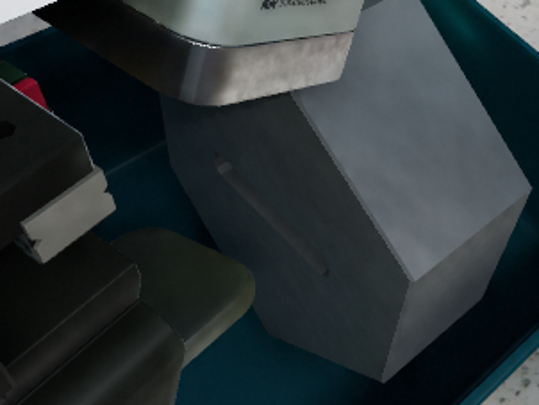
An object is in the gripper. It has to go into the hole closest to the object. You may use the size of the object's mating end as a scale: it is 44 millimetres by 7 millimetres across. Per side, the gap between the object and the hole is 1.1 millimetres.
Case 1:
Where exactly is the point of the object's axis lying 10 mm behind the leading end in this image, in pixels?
(176, 275)
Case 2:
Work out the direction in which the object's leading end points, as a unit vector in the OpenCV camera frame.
[0.55, -0.54, 0.64]
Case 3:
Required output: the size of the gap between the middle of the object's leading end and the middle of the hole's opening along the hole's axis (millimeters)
19
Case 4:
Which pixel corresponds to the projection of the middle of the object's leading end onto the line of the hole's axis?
(208, 252)
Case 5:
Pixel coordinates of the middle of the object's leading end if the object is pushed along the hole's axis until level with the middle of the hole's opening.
(268, 212)
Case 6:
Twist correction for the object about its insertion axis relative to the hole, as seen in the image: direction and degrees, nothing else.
clockwise 22°
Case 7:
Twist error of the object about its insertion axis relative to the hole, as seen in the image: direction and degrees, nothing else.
counterclockwise 22°
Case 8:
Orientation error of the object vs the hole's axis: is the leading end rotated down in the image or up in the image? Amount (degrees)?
5° up
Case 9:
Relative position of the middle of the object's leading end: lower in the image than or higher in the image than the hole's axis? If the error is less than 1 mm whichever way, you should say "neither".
neither
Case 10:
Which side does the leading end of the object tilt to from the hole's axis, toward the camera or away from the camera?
Away
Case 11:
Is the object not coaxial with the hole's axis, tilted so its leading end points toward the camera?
No
